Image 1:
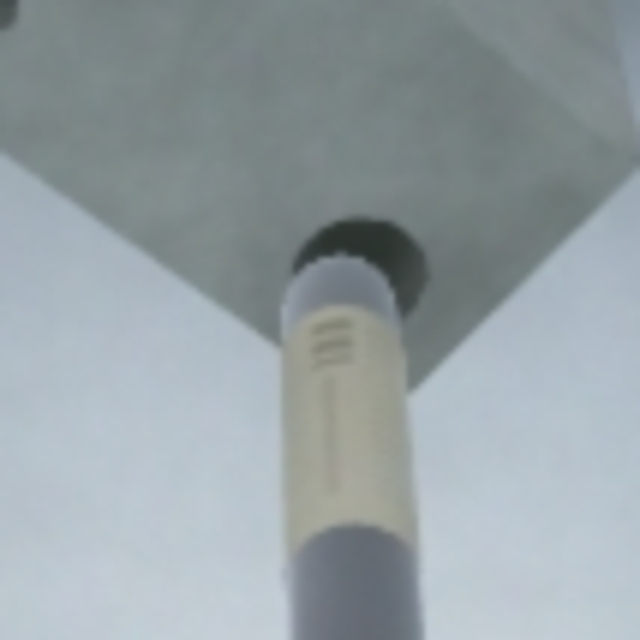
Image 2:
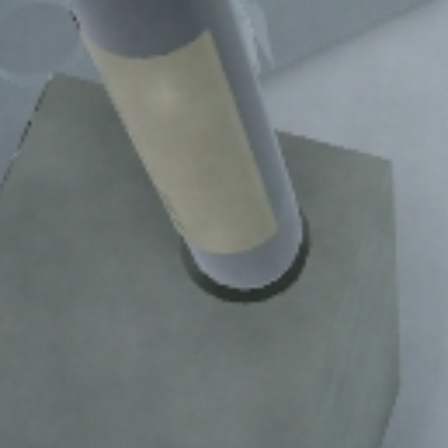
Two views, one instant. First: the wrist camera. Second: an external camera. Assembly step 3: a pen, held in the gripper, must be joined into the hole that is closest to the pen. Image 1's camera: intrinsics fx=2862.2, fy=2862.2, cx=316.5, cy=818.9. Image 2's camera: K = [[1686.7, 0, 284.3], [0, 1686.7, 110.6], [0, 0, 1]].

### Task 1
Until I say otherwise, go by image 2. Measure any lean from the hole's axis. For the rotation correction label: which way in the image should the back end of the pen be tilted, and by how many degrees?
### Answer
Right, 3.7°

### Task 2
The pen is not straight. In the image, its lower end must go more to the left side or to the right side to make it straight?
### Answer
left

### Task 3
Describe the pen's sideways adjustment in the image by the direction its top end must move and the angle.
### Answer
Right, 3.7°

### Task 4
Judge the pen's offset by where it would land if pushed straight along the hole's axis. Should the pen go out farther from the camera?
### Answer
Yes

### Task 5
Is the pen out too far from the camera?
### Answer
No

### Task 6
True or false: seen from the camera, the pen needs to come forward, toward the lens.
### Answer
False
